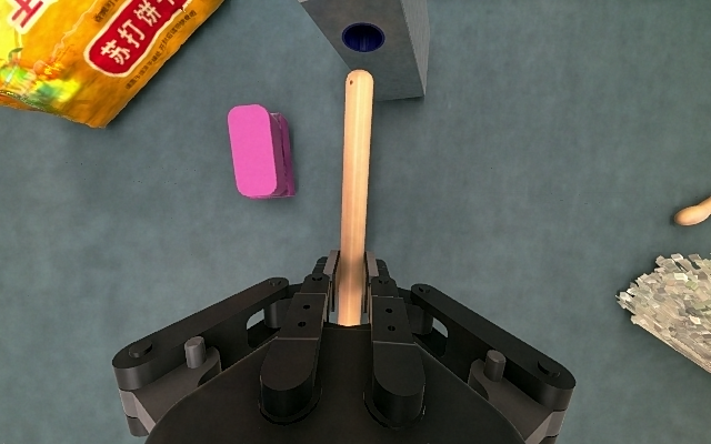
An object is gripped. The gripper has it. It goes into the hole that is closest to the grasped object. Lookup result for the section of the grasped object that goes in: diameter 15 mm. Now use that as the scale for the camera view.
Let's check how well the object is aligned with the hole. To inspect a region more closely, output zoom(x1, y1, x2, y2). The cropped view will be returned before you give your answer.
zoom(260, 10, 440, 190)
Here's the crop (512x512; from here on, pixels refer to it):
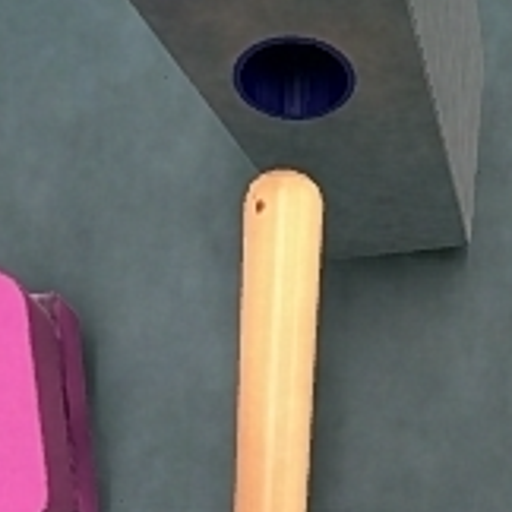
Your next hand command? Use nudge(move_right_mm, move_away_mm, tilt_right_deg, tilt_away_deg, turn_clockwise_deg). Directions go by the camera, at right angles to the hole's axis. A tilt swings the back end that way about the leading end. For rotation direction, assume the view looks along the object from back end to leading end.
nudge(0.7, -9.0, 0, -7, 0)
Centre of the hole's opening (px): [293, 81]
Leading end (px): [285, 175]
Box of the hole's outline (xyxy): [240, 42, 347, 115]
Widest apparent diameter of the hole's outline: 107 px
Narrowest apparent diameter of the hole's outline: 72 px
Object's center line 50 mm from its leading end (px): [273, 445]
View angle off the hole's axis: 57.9 deg
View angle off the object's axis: 70.6 deg
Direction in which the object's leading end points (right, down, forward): [0.05, -0.97, -0.23]
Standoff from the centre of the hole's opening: 10.9 mm
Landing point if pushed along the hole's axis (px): [288, 113]
